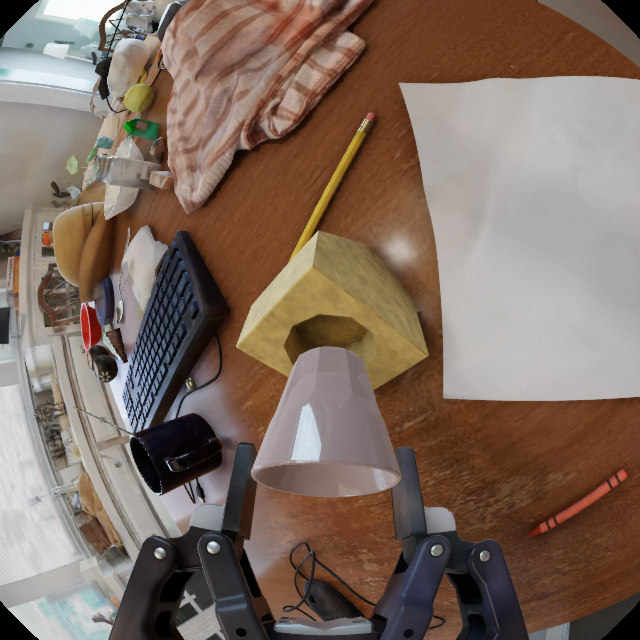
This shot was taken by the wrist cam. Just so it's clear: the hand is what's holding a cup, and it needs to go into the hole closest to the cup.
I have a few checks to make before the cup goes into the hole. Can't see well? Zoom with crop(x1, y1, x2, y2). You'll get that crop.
crop(170, 240, 470, 540)
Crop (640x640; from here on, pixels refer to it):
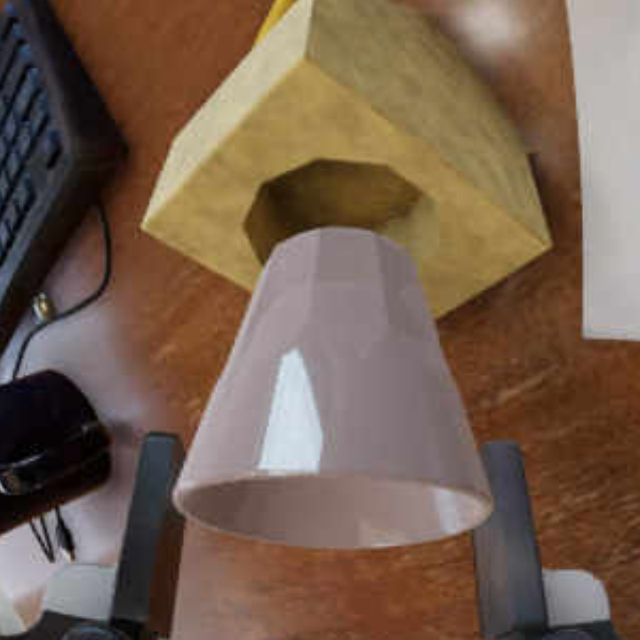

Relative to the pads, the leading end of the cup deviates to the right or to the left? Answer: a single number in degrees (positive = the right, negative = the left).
+1

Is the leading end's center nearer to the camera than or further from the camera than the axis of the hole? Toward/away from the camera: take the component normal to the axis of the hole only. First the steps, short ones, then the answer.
Leading end at [340, 273], hole at [342, 235]
Gap along the axis ≈ 10.4 mm
Pushed straight in, it lands at [342, 241]
Its miss has a component of 5.8 px further from the camera
Scale that way ≈ 2.87 px/mm
Offset = 5.8 / 2.87 = 2.0 mm
Answer: further

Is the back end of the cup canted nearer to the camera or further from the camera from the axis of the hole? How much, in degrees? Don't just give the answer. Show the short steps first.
Leading end at [340, 273]
50 mm back along its center line: [334, 485]
If it were straight, that would be at [328, 478]
The difference has a component of 7.8 px further from the camera
At about 1.91 px/mm, that's 7.8 / 1.91 = 4.1 mm
Its back end leans asin(4.1 / 50) = 5° that way, so its leading end points nearer to the camera
Answer: 5° further
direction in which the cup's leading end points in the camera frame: [0.04, -0.70, 0.71]
